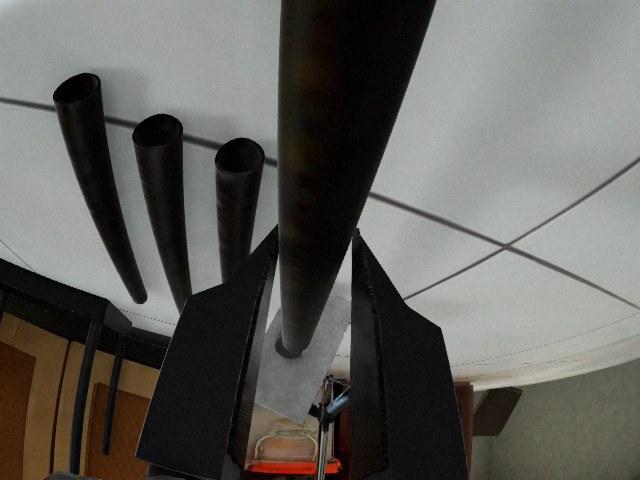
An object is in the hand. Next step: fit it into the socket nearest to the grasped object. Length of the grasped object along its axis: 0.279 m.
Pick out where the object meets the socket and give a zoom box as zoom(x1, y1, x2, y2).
zoom(230, 300, 330, 400)
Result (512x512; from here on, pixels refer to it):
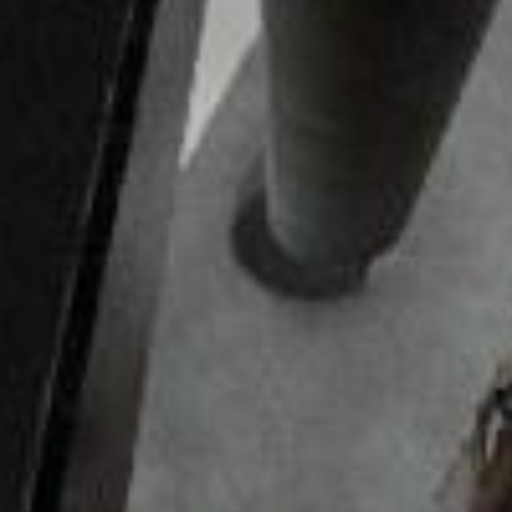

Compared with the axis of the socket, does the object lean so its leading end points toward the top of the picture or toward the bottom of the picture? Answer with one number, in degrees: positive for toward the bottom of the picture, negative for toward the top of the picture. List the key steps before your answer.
Leading end at [338, 201]
50 mm back along its center line: [354, 106]
If it were straight, that would be at [385, 116]
The difference has a component of 8.6 px toward the top of the picture
At about 10.02 px/mm, that's 8.6 / 10.02 = 0.9 mm
Its tail end leans asin(0.9 / 50) = 1° that way, so its leading end points toward the bottom of the picture
Answer: 1

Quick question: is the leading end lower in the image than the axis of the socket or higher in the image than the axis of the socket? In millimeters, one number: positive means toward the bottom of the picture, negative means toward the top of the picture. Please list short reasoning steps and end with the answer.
Leading end at [338, 201], socket at [313, 219]
Gap along the axis ≈ 3.3 mm
Pushed straight in, it lands at [336, 205]
Its miss has a component of 14.6 px toward the top of the picture
Scale that way ≈ 7.58 px/mm
Offset = 14.6 / 7.58 = 1.9 mm
Answer: -1.9

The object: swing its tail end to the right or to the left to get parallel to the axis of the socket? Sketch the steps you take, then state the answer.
Leading end at [338, 201]
50 mm back along its center line: [354, 106]
If it were straight, that would be at [385, 116]
The difference has a component of 31.2 px to the left
At about 10.35 px/mm, that's 31.2 / 10.35 = 3.0 mm
Its tail end leans asin(3.0 / 50) = 3° that way, so its leading end points to the right
Answer: right

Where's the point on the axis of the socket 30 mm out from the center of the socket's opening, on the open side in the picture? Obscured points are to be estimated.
[334, 177]

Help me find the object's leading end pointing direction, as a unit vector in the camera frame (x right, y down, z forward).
[-0.10, 0.49, 0.87]

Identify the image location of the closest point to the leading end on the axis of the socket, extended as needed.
[315, 215]
